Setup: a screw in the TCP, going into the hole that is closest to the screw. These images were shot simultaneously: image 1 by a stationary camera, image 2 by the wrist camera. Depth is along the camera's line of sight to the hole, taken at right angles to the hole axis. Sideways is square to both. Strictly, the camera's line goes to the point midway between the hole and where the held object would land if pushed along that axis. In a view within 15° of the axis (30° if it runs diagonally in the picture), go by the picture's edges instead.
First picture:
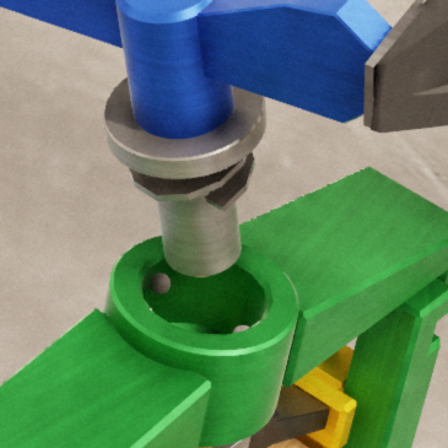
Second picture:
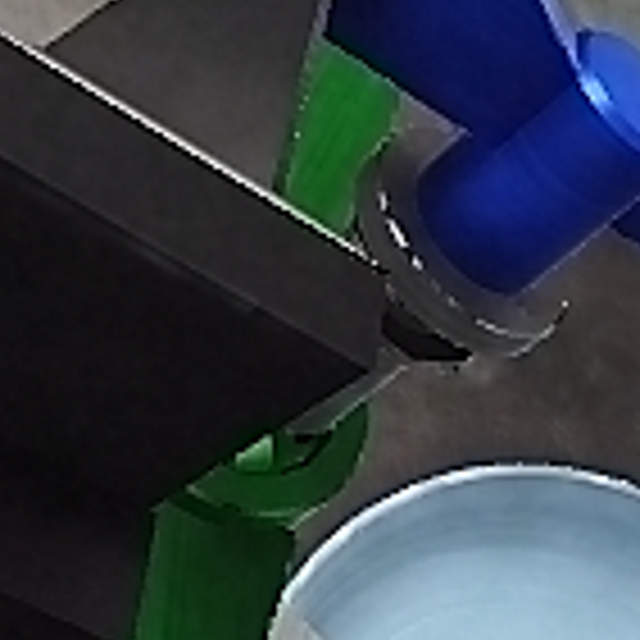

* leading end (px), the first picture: (203, 257)
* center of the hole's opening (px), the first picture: (205, 290)
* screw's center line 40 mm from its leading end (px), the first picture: (176, 54)
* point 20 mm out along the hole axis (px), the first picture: (226, 187)
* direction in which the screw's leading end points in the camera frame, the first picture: [0.11, 0.73, 0.68]
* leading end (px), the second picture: (282, 390)
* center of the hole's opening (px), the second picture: (248, 381)
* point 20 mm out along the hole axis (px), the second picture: (336, 300)
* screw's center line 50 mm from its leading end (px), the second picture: (621, 105)
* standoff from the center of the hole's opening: 4.1 mm
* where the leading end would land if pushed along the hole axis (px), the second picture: (265, 406)
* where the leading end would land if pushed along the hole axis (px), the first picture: (199, 277)

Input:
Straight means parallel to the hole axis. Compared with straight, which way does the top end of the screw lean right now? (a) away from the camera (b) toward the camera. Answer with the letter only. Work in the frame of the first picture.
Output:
b

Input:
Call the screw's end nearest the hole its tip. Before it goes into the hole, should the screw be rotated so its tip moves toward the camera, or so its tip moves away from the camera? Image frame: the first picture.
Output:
It should be rotated so its tip moves toward the camera.

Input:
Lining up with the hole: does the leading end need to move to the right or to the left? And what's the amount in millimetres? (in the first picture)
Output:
right, 1.2 mm

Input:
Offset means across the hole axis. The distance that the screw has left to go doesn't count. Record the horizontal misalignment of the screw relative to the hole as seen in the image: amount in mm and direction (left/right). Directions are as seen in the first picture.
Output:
1.2 mm left

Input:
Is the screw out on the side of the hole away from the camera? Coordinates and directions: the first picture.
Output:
Yes

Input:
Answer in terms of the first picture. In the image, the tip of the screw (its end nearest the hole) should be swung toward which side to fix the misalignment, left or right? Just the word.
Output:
left

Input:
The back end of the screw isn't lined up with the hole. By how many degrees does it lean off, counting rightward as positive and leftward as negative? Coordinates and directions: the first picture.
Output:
-14°
